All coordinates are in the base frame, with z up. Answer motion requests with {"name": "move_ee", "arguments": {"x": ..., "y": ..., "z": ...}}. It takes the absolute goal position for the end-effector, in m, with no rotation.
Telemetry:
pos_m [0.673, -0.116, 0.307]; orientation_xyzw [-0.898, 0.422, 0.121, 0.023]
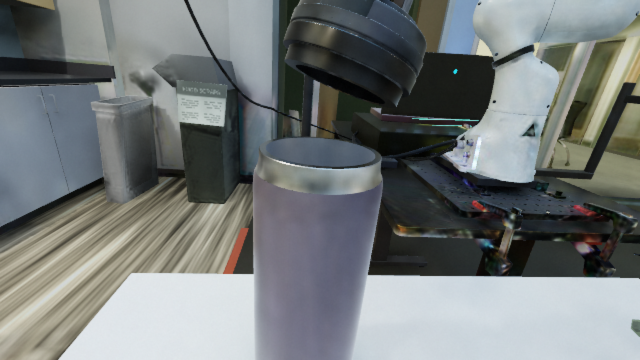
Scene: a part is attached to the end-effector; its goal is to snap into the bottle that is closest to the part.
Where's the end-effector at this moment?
[0.673, -0.116, 0.307]
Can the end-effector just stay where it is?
{"name": "move_ee", "arguments": {"x": 0.673, "y": -0.116, "z": 0.307}}
